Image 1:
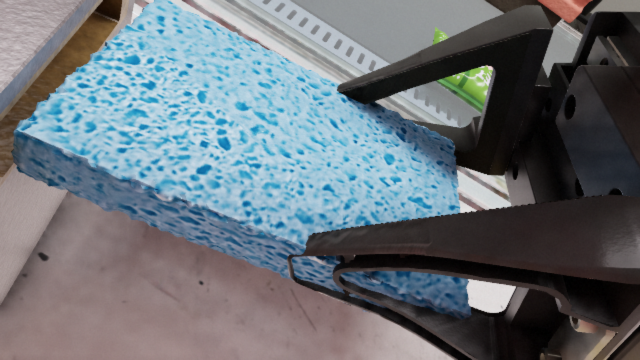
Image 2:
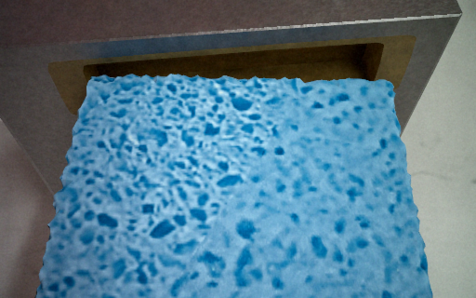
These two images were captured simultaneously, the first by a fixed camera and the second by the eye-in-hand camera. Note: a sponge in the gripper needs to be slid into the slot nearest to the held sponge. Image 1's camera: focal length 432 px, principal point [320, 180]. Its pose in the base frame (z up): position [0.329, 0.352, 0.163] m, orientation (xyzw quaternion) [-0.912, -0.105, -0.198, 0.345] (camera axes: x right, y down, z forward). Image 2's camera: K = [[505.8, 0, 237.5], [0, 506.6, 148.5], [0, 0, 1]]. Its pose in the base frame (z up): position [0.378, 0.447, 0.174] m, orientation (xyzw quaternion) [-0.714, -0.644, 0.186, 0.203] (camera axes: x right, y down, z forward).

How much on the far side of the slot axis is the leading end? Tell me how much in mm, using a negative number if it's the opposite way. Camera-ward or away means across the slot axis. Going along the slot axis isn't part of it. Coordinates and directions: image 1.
0.3
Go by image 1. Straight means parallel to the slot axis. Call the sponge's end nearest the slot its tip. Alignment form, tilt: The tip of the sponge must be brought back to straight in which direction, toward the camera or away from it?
The tip must be brought back 6.1° toward the camera.
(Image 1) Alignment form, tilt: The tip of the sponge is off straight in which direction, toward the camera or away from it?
The tip is off straight by 6.1° away from the camera.
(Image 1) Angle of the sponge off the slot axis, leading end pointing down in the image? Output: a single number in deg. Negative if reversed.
-3.4
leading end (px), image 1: [95, 67]
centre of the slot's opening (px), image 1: [73, 60]
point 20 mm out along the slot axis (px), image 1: [144, 88]
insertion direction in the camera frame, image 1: [-0.90, -0.33, -0.29]
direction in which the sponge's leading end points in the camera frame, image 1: [-0.90, -0.40, -0.19]
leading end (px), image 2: [241, 93]
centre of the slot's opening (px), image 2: [236, 77]
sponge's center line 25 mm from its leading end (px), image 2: [239, 176]
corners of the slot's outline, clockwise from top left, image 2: [79, 64], [388, 41], [371, 88], [97, 109]
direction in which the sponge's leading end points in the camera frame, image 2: [0.02, -0.83, 0.55]
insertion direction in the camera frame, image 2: [-0.10, -0.84, 0.53]
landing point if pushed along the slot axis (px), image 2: [238, 76]
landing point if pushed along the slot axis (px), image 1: [74, 59]
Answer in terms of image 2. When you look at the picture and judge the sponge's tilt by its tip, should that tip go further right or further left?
The tip should go further left.
